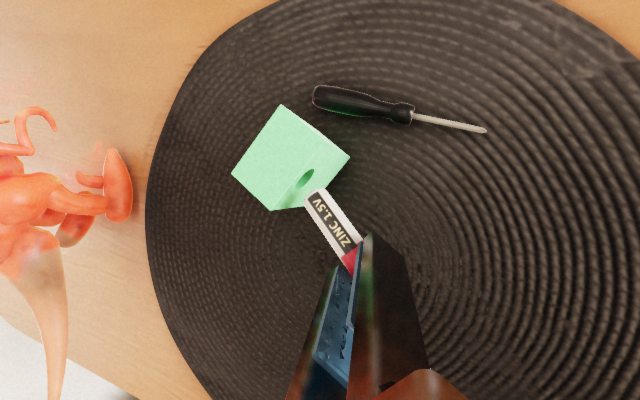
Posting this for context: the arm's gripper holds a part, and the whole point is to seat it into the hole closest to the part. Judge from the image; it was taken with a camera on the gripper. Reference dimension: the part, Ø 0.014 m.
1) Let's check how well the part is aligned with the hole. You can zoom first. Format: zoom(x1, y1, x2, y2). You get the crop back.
zoom(270, 160, 400, 290)
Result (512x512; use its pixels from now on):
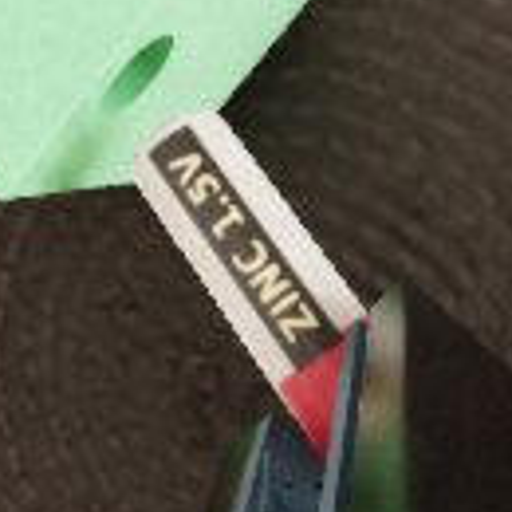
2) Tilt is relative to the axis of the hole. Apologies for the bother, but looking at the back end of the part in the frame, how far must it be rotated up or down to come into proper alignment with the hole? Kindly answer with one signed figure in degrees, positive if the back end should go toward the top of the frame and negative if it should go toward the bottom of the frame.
+11°
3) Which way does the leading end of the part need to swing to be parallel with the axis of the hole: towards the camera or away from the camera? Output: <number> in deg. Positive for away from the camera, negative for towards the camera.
-15
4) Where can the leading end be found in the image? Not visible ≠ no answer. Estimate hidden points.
[173, 142]
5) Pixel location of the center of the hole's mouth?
[136, 77]
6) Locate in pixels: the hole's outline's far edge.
[147, 87]
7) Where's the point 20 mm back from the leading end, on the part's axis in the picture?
[256, 258]
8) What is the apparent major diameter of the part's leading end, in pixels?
106
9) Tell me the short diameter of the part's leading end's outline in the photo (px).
49
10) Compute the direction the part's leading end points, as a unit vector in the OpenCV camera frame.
[-0.52, -0.73, 0.44]
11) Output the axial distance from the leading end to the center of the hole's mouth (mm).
10.2
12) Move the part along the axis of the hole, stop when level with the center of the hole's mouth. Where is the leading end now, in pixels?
[118, 92]
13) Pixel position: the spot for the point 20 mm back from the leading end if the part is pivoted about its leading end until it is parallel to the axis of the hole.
[286, 243]
